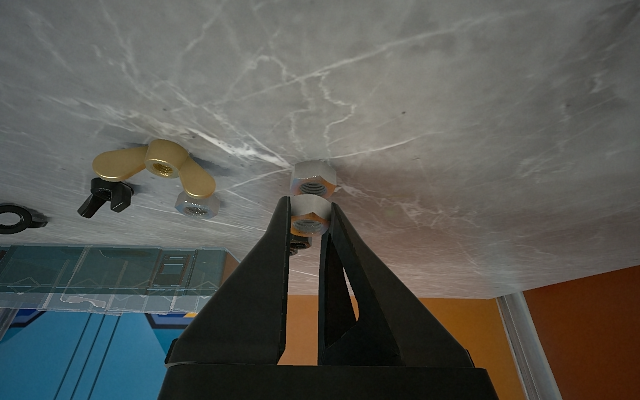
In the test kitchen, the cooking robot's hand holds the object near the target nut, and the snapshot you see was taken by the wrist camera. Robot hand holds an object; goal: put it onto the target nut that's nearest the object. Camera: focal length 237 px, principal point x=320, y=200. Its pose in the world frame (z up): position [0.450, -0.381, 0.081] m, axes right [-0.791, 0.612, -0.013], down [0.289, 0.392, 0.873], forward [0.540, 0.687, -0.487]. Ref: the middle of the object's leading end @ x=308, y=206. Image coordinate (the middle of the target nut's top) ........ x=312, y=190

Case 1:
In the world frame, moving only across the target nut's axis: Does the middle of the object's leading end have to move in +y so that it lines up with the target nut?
Yes
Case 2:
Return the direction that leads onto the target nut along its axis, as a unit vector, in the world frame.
[0.00, 0.00, -1.00]
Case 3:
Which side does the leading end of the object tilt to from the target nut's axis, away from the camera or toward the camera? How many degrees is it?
4° away
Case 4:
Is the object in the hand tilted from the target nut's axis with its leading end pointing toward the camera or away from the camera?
Away
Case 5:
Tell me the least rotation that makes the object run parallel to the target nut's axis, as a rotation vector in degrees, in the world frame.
[-3, 2, 0]
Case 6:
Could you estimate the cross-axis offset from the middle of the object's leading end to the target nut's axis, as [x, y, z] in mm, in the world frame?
[0.1, 3.1, 0.0]
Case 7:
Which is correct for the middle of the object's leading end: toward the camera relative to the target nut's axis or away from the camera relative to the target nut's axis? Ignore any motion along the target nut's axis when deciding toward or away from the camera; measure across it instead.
Toward
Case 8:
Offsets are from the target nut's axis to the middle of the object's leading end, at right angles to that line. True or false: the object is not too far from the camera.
True
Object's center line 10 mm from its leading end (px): x=307, y=223
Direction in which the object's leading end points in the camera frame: [0.02, -0.84, 0.55]
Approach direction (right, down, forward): [0.01, -0.87, 0.49]
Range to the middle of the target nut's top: 13.1 cm
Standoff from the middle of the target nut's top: 11.1 mm
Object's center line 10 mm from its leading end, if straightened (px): x=307, y=224
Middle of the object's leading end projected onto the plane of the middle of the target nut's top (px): x=308, y=188
